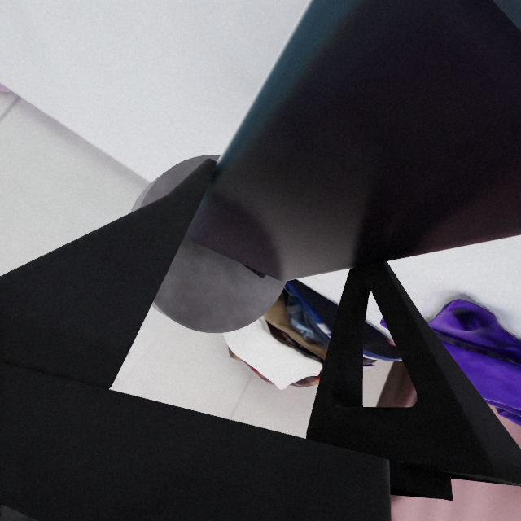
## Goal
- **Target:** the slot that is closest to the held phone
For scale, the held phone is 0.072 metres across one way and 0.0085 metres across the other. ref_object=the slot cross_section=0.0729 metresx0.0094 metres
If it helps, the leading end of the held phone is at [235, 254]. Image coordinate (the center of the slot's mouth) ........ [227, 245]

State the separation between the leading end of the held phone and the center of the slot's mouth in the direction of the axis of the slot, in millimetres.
10 mm
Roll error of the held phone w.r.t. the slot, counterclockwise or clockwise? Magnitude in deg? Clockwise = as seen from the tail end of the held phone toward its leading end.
counterclockwise, 7 degrees
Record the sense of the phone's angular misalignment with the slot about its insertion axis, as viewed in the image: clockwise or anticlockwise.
anticlockwise
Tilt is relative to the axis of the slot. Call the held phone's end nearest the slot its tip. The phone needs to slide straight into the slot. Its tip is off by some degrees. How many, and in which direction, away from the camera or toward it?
11 degrees, away from the camera.
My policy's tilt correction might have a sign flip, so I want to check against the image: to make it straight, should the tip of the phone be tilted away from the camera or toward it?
The tip should be tilted toward the camera.
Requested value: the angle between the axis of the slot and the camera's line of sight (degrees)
29 degrees
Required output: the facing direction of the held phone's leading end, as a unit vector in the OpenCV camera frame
[-0.40, 0.16, 0.91]
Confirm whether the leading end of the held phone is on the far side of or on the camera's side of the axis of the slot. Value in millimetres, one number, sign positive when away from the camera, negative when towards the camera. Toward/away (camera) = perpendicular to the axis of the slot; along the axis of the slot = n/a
-1
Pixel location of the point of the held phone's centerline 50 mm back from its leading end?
[269, 235]
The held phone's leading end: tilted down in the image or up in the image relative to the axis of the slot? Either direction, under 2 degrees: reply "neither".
down
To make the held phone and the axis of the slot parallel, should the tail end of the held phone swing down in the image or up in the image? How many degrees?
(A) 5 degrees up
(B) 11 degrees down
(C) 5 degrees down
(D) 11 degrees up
B
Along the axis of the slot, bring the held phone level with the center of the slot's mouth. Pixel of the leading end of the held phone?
[227, 254]
